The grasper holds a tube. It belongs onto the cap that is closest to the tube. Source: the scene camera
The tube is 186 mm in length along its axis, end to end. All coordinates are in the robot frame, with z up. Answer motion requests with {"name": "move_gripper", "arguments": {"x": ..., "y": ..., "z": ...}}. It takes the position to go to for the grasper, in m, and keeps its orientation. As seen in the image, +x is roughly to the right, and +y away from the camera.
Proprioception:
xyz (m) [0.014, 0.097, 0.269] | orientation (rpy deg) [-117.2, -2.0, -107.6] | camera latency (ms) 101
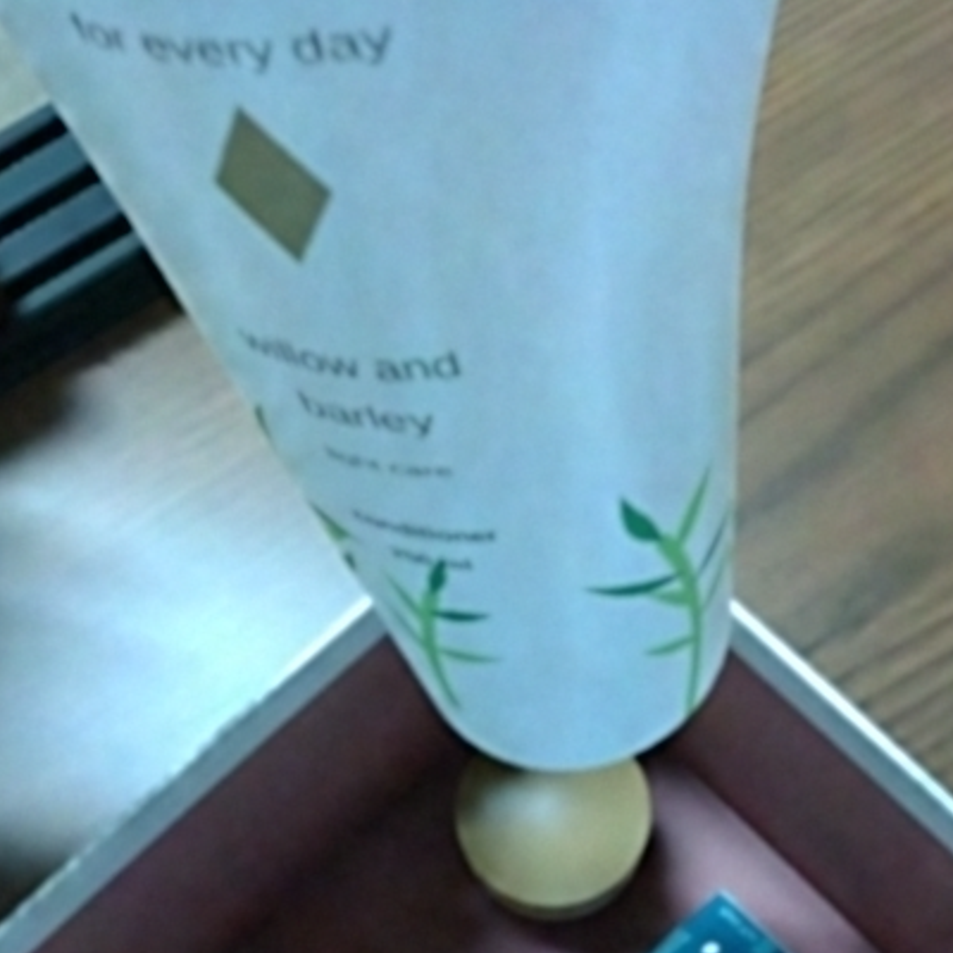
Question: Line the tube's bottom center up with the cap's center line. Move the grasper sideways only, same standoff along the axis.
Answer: {"name": "move_gripper", "arguments": {"x": 0.009, "y": 0.093, "z": 0.269}}
